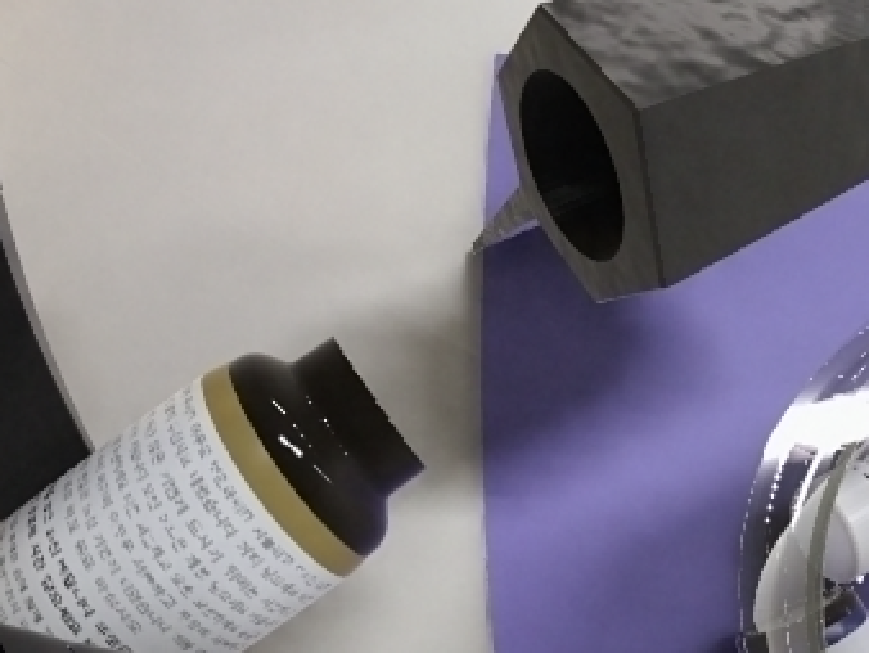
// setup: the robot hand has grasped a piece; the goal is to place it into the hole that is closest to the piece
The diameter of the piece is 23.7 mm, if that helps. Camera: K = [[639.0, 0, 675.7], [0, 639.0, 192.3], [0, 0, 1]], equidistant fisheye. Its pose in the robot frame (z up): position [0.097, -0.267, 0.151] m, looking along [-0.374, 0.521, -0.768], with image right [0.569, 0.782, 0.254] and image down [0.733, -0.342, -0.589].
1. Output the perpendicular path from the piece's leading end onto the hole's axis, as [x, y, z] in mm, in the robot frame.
[-17.4, 0.0, 0.0]

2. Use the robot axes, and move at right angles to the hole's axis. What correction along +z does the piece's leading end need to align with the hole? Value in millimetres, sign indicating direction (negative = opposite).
0.0
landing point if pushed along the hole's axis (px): (642, 276)
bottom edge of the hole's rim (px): (606, 261)

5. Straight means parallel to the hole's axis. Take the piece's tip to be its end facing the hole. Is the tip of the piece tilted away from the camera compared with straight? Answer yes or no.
yes
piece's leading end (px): (378, 402)
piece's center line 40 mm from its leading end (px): (96, 603)
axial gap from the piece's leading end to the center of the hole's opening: 32.5 mm

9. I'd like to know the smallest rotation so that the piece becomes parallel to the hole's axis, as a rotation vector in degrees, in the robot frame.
[-3, 0, -10]

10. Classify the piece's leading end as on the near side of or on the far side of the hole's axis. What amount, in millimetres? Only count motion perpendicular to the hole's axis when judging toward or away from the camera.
near side, 7.7 mm

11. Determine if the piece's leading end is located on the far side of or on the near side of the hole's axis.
near side
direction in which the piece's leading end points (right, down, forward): [0.69, -0.49, 0.54]
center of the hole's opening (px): (566, 167)

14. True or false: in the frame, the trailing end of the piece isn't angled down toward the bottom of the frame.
False

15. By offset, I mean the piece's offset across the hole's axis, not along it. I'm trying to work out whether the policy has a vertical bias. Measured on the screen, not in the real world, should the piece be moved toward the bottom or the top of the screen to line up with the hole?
Top

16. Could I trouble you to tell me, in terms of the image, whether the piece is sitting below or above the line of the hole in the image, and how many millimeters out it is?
Below, 15.5 mm

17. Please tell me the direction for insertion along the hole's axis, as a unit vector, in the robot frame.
[0.00, 1.00, 0.00]
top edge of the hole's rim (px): (528, 76)
